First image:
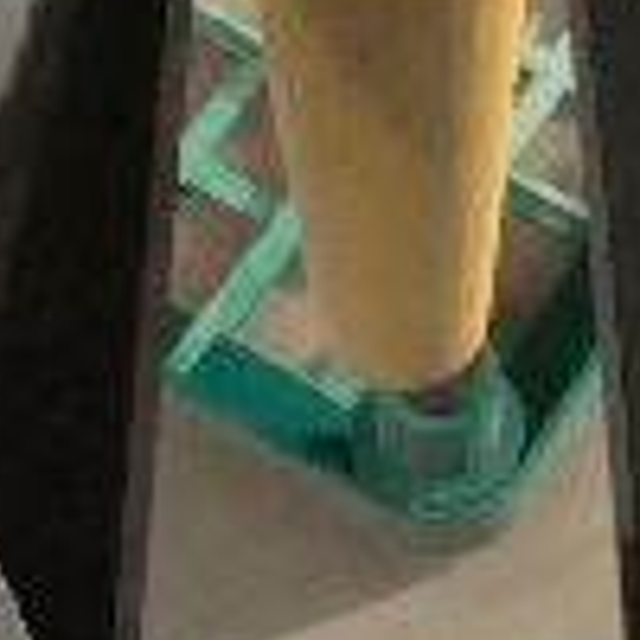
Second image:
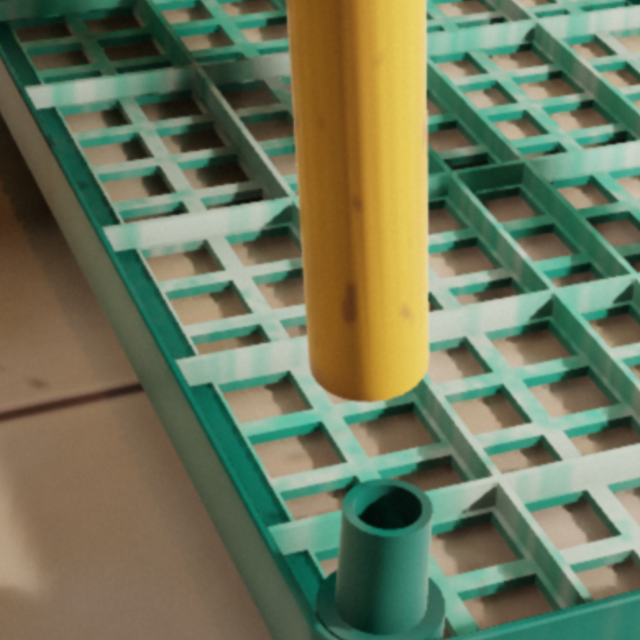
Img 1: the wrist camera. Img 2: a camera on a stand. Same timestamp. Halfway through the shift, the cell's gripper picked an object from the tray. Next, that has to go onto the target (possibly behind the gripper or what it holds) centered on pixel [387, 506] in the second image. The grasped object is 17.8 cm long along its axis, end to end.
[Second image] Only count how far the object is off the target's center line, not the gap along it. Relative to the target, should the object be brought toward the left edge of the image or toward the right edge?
It should be brought toward the right edge.
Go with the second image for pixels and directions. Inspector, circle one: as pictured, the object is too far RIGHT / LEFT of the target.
Left
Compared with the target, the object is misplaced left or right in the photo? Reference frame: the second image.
Left
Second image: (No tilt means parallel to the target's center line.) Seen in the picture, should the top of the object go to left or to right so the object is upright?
right
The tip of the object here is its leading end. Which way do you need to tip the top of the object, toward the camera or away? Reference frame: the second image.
away
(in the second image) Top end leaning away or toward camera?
toward
